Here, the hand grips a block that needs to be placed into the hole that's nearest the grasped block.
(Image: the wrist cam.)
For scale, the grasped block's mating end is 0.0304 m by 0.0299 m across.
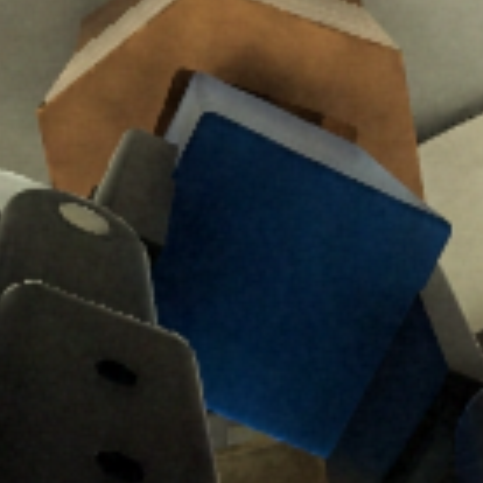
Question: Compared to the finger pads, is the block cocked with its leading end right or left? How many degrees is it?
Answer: 0 degrees
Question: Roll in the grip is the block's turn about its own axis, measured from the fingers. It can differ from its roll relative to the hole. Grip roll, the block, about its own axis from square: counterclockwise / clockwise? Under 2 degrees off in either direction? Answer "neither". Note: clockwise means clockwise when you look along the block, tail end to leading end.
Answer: neither
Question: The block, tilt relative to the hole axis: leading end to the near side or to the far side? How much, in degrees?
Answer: Far side, 8 degrees
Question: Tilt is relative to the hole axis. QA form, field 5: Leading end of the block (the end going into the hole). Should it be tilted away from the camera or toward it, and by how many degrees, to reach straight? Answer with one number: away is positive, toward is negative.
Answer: -8°
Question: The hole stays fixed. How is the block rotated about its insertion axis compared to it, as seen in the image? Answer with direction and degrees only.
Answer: clockwise 7 degrees
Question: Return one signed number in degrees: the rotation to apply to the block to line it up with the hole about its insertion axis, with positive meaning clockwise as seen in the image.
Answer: -7
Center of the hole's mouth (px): (237, 185)
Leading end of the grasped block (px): (239, 192)
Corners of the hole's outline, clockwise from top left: (178, 63), (362, 127), (294, 297), (114, 238)
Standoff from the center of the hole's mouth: 2.6 mm
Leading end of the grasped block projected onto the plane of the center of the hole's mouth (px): (239, 187)
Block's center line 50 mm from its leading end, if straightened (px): (249, 325)
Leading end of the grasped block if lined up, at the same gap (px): (237, 190)
